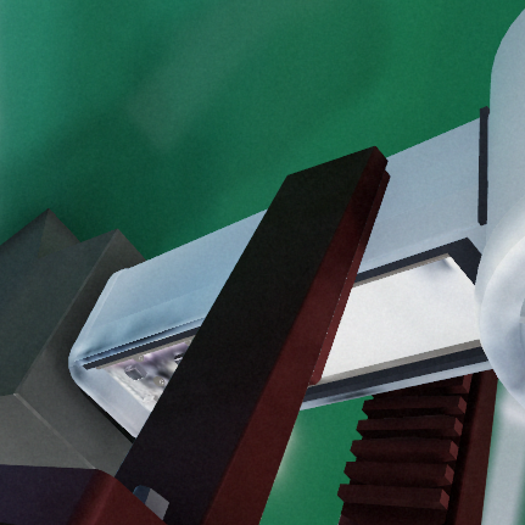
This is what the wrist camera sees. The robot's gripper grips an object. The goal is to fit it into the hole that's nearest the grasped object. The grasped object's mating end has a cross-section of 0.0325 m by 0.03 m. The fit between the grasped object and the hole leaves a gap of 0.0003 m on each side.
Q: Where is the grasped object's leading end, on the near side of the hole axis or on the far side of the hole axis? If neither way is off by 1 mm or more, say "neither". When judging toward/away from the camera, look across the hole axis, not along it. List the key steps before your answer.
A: Leading end at [130, 352], hole at [139, 362]
Gap along the axis ≈ 4.0 mm
Pushed straight in, it lands at [120, 354]
Its miss has a component of 17.6 px to the near side
Scale that way ≈ 3.04 px/mm
Offset = 17.6 / 3.04 = 5.8 mm
Answer: Near side
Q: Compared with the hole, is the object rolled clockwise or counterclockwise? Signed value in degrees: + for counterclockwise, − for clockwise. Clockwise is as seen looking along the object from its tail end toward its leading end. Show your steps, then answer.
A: Across its leading end, its midline runs from [89, 312] to [170, 391]
Matched to the hole, that would run from [90, 311] to [170, 391]
So it's rolled about 1° counterclockwise
Answer: +1
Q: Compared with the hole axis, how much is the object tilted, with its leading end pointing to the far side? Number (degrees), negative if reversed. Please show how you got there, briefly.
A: If it were straight, the object would be seen about 41° from end-on
It's seen about 42° from end-on
Its tail end leans 42 - 41 = 1° to the far side, so its leading end points to the near side
Answer: -1
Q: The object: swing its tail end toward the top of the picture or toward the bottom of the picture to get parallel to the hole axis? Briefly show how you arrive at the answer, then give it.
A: Leading end at [130, 352]
50 mm back along its center line: [288, 300]
If it were straight, that would be at [290, 317]
The difference has a component of 16.9 px toward the top of the picture
At about 5.15 px/mm, that's 16.9 / 5.15 = 3.3 mm
Its tail end leans asin(3.3 / 50) = 4° that way, so its leading end points toward the bottom of the picture
Answer: Down
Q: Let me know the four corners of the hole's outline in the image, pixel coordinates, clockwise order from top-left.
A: [129, 272], [199, 348], [150, 461], [67, 379]
